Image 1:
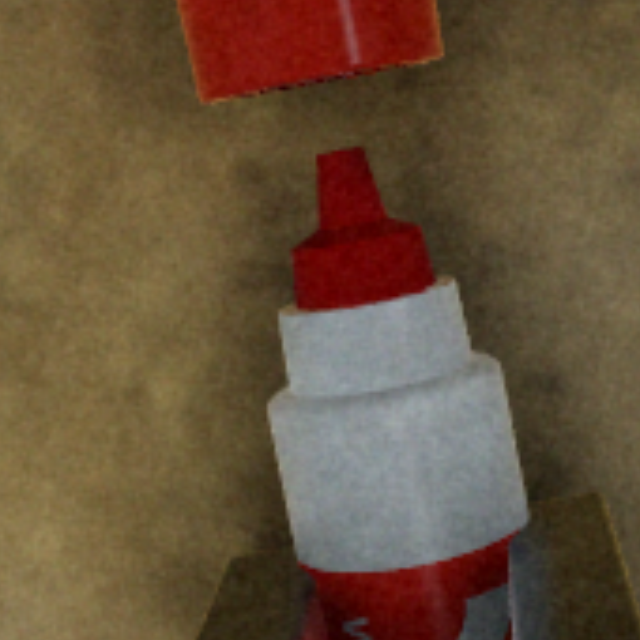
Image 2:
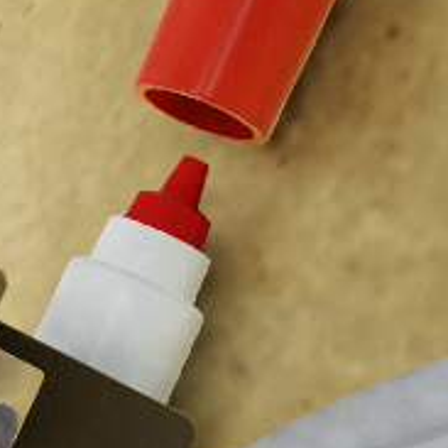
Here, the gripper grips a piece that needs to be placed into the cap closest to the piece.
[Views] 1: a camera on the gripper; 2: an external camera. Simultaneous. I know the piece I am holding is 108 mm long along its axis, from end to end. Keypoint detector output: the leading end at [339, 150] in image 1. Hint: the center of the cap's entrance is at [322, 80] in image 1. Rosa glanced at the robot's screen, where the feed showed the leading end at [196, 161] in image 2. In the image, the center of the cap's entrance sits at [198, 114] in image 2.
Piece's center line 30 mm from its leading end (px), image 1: [420, 571]
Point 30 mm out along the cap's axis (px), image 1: [409, 514]
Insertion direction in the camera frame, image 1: [-0.18, -0.98, -0.11]
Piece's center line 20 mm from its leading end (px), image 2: [123, 318]
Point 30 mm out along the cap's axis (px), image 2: [93, 354]
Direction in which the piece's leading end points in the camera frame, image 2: [0.43, -0.90, 0.08]
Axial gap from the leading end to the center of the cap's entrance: 4.8 mm
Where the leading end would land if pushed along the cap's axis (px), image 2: [212, 123]
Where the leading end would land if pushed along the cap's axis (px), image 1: [326, 80]

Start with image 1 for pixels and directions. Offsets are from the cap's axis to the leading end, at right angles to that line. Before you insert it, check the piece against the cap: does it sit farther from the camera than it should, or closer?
Farther

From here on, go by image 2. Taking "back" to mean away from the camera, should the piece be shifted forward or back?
forward
